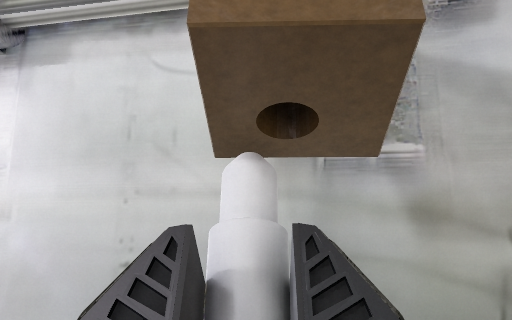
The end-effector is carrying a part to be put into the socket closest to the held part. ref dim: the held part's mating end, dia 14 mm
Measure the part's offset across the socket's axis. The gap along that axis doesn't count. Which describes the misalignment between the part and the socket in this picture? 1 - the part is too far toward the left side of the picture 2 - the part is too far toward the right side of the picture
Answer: 1
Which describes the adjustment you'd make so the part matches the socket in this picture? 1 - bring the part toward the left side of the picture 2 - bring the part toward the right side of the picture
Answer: 2
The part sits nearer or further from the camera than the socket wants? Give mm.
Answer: Further, 4 mm.
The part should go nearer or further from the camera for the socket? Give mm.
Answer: Nearer, 4 mm.
